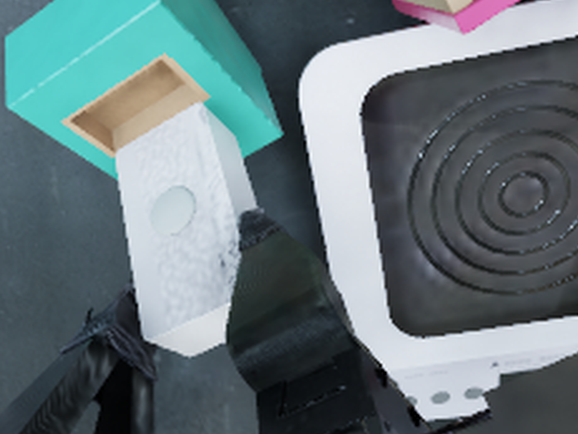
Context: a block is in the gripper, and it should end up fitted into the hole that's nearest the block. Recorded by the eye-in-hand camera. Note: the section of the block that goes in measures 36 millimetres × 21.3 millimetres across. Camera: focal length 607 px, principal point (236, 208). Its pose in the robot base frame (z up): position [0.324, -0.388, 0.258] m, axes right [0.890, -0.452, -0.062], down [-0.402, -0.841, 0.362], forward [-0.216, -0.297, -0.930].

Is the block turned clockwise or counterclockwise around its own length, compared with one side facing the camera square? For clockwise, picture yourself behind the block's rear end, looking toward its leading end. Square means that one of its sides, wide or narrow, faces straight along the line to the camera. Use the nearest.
counterclockwise

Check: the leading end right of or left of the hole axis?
right

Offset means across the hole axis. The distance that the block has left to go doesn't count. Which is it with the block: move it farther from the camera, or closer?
Move it closer to the camera, 17.2 mm.

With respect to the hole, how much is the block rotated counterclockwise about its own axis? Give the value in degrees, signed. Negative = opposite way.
-1

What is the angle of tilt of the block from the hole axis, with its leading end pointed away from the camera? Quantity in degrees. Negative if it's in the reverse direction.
-1

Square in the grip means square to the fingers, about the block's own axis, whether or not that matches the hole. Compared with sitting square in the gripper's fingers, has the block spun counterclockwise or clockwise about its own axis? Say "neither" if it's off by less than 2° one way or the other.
neither

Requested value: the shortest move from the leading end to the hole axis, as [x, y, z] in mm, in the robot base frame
[-3.0, 15.7, 12.0]

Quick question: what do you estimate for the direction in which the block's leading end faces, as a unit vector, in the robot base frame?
[0.01, 0.62, -0.79]

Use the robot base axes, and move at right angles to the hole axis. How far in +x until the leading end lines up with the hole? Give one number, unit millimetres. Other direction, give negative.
-3.0

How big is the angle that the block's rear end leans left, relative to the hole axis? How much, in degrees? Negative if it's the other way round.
0
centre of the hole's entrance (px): (136, 109)
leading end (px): (175, 141)
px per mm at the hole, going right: 3.1
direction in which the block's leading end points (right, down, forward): [-0.22, -0.81, 0.55]
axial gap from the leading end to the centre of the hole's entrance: 1.5 mm
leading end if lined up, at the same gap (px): (137, 112)
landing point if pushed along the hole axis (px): (174, 138)
